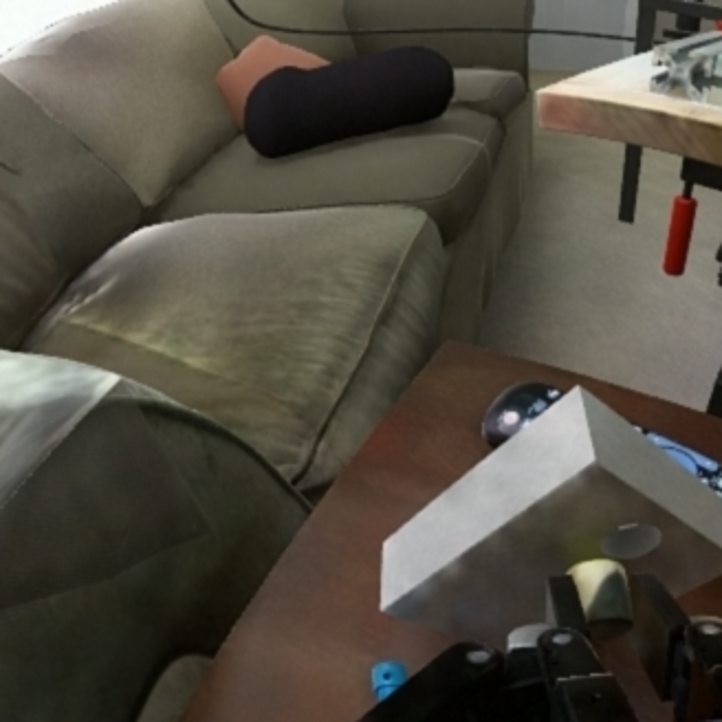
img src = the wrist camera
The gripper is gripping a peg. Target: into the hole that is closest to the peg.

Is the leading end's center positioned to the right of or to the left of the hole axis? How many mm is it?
left, 12.7 mm

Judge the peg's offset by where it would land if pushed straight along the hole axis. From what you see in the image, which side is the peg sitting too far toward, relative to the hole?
The left

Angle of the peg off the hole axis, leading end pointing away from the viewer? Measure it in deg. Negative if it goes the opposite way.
-4

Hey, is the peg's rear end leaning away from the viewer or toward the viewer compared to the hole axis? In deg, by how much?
away, 4 deg

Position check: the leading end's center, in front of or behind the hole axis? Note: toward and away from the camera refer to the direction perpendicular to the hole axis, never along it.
behind

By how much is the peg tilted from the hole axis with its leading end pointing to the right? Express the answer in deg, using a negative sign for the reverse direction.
1
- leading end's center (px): (594,571)
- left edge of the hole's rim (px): (599,548)
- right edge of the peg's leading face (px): (624,566)
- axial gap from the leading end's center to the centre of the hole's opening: 6.6 mm
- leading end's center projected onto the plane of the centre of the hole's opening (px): (591,553)
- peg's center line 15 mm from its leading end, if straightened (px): (601,615)
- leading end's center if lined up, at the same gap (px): (634,560)
